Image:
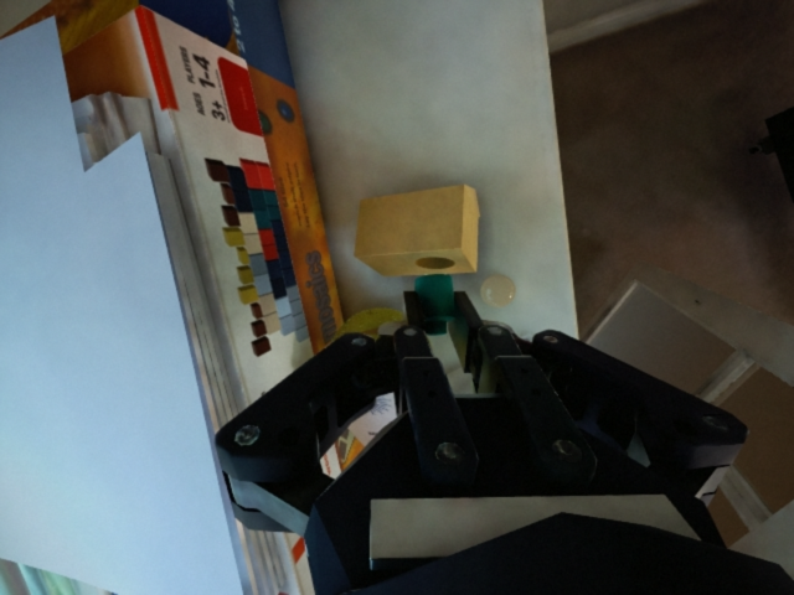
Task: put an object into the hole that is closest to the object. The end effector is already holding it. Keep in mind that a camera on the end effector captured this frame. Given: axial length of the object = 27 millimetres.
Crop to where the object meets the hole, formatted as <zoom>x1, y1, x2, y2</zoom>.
<zoom>350, 220, 480, 350</zoom>
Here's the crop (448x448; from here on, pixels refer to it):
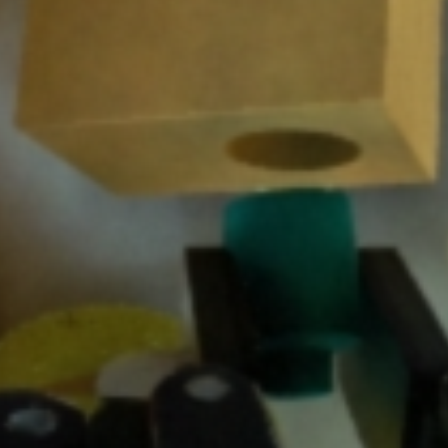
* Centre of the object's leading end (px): (286, 202)
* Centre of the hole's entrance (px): (291, 151)
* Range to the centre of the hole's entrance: 18.0 cm
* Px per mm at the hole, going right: 6.8
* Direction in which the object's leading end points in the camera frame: [-0.02, -0.98, 0.22]
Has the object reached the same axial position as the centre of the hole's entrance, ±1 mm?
No
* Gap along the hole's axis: 10 mm
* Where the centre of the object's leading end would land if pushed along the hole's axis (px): (290, 137)
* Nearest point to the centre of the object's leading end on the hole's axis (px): (288, 214)
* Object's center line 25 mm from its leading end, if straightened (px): (276, 379)
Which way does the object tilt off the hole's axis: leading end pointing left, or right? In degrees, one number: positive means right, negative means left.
-6
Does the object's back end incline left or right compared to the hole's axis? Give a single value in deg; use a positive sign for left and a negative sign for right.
-6
